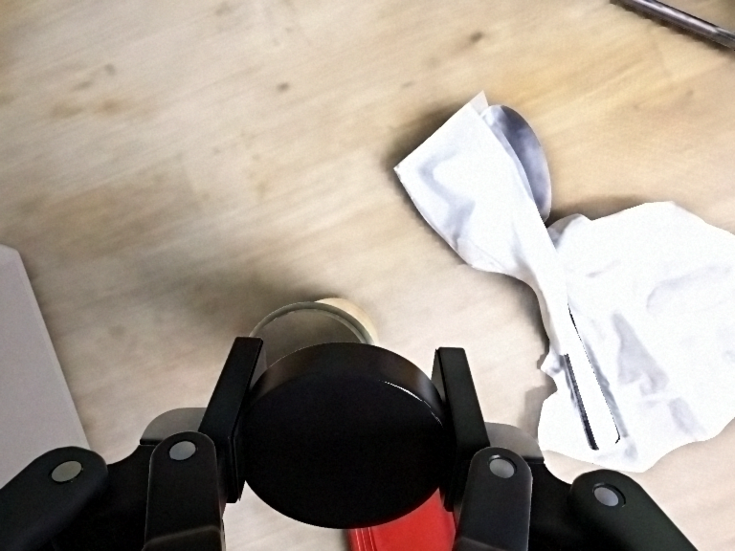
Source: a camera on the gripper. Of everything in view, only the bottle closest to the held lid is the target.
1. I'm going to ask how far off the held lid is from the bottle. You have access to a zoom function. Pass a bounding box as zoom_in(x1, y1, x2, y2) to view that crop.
zoom_in(180, 151, 580, 551)
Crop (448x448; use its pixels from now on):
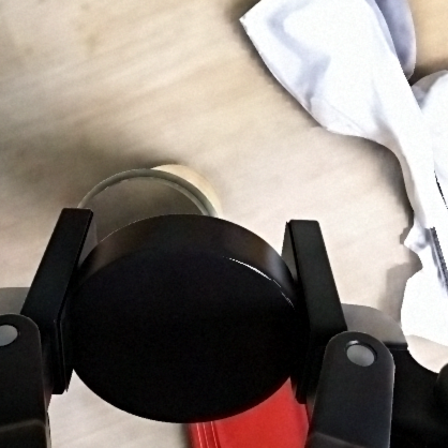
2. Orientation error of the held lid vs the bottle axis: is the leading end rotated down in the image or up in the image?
Up
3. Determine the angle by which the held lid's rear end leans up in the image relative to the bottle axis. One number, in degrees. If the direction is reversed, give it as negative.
-28
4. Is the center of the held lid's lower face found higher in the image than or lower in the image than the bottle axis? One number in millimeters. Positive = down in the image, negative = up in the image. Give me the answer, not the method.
3.0
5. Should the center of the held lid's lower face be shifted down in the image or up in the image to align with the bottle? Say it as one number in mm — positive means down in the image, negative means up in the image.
-3.0
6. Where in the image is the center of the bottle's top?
[140, 255]
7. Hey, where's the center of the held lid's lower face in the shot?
[185, 305]
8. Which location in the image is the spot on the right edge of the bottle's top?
[216, 256]
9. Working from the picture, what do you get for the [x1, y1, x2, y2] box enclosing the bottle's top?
[66, 180, 215, 330]
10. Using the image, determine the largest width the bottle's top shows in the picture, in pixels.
152 px
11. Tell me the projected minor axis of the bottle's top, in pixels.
148 px
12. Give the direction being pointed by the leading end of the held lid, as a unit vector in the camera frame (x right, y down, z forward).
[0.00, -0.45, 0.89]
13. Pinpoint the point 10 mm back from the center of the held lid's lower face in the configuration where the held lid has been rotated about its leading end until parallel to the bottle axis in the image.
[181, 319]
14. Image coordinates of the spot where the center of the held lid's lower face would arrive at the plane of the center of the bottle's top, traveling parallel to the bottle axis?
[195, 265]
